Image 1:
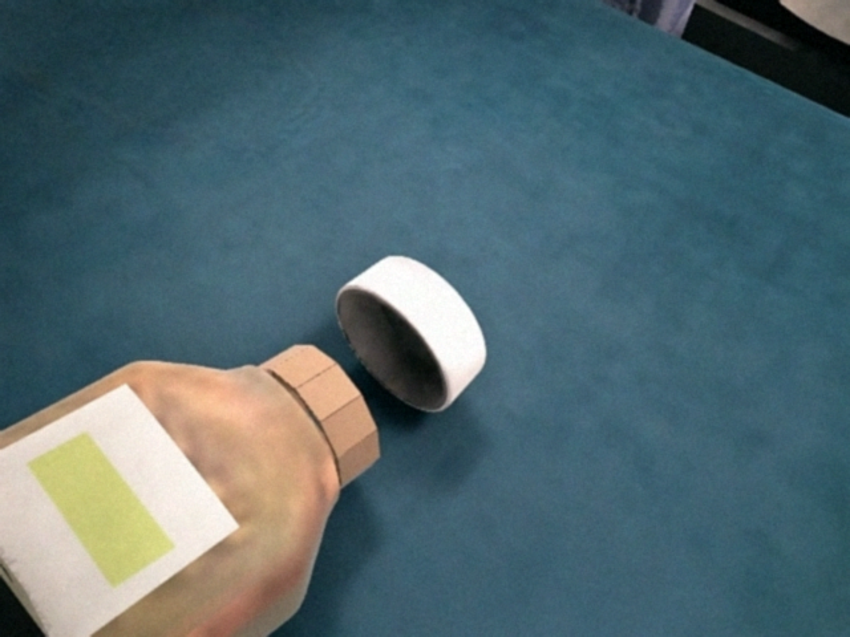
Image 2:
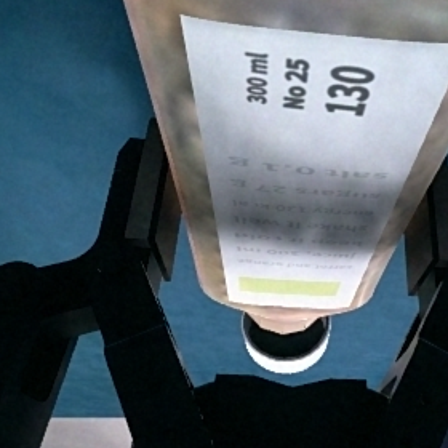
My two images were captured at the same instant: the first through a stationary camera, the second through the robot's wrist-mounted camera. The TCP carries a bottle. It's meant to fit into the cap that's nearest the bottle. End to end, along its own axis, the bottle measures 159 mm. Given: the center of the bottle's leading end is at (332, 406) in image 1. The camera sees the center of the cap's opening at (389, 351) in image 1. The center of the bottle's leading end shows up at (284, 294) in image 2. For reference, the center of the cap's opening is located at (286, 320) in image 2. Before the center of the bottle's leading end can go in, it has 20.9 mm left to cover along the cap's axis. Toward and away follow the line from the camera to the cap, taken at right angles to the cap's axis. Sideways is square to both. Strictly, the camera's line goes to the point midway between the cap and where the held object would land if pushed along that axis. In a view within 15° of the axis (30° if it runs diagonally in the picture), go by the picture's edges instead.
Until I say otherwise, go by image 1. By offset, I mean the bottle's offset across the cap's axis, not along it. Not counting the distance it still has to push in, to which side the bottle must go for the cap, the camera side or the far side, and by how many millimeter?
To the camera side, 1.6 mm.

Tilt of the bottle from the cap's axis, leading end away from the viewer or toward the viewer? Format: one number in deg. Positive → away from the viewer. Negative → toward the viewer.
6

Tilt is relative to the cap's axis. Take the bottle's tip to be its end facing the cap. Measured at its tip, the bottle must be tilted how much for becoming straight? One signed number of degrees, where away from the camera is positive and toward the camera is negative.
-6°

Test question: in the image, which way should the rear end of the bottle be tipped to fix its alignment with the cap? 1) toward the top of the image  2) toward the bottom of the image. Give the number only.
2

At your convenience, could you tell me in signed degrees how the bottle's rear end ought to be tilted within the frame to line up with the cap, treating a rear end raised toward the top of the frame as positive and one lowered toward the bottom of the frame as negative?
-8°
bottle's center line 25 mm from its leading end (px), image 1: (246, 462)
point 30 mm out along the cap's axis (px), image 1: (304, 426)
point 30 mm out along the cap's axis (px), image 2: (284, 286)
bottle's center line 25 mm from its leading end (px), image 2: (287, 269)
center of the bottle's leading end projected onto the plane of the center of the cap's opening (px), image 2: (286, 316)
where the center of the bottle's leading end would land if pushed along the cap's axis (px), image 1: (390, 355)
